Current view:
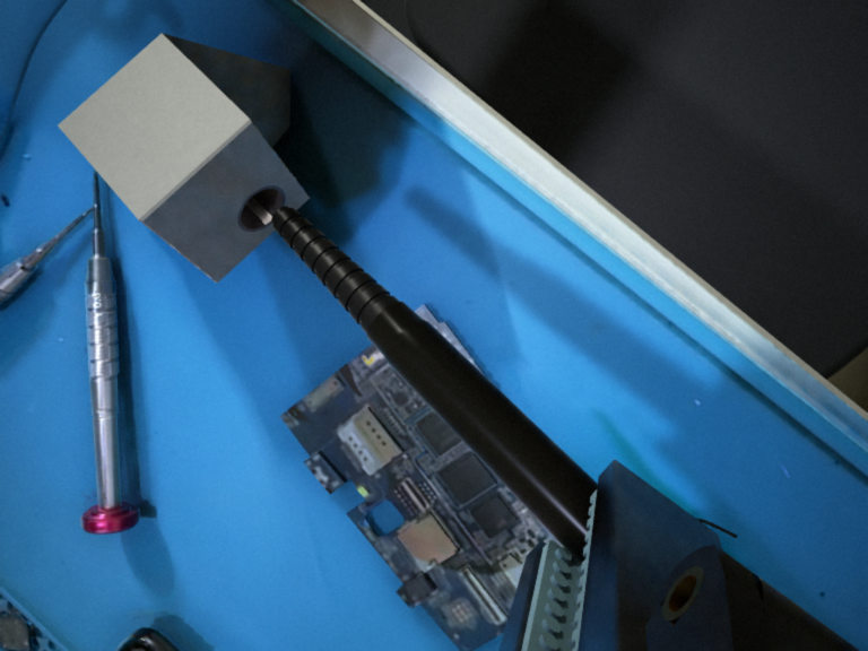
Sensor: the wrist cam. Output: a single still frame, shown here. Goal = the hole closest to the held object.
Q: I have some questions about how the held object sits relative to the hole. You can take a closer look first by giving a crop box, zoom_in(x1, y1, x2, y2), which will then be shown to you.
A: zoom_in(210, 110, 400, 300)
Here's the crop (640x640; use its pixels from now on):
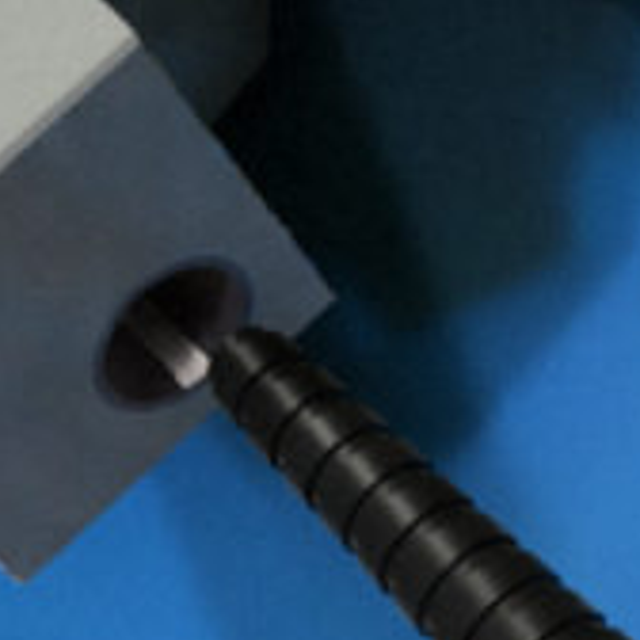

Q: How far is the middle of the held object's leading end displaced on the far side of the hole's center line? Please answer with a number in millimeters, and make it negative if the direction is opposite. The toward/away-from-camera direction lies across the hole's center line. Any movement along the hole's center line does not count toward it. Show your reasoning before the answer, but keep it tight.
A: Leading end at (236, 354), hole at (174, 335)
Gap along the axis ≈ 6.5 mm
Pushed straight in, it lands at (180, 297)
Its miss has a component of 23.4 px nearer to the camera
Scale that way ≈ 9.16 px/mm
Offset = 23.4 / 9.16 = 2.6 mm
So: -2.6

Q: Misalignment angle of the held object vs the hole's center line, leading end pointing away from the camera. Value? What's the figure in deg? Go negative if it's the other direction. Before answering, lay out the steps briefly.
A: If it were straight, the held object would be seen about 54° from end-on
It's seen about 58° from end-on
Its back end leans 58 - 54 = 4° further from the camera, so its leading end points nearer to the camera
So: -4

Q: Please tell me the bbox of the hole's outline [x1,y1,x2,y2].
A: [103, 266, 243, 401]

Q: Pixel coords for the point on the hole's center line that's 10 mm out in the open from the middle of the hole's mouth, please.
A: (259, 424)

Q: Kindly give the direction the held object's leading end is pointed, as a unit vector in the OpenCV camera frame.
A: [-0.68, -0.66, 0.33]

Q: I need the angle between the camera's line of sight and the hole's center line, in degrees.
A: 53

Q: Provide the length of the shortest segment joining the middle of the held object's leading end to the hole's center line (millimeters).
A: 3.3
